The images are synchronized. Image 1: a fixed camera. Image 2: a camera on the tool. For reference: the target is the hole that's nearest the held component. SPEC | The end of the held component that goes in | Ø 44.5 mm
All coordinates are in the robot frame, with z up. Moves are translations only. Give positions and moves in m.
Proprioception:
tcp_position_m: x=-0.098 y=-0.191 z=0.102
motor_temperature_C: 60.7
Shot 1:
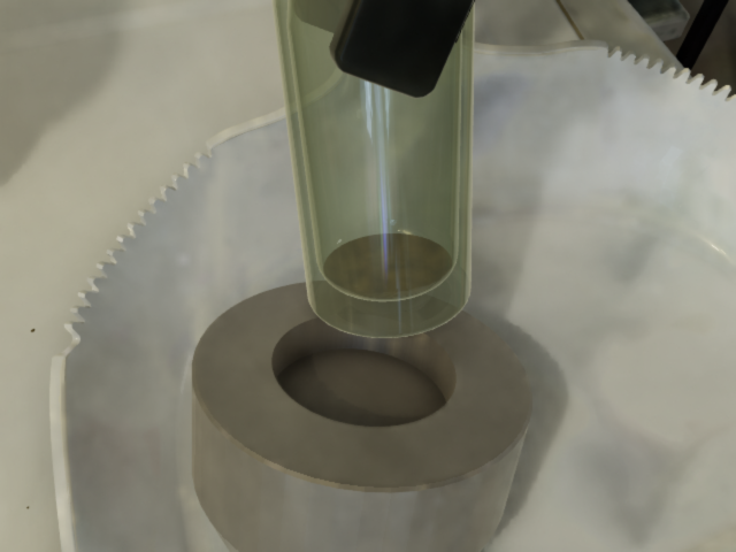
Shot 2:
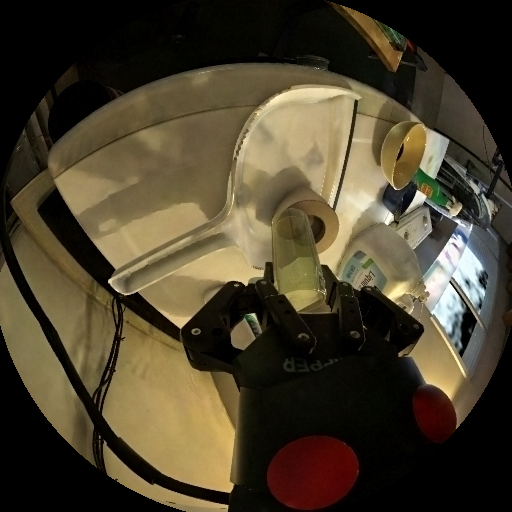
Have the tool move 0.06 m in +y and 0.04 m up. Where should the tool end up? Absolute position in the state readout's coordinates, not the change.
x=-0.098 y=-0.131 z=0.142
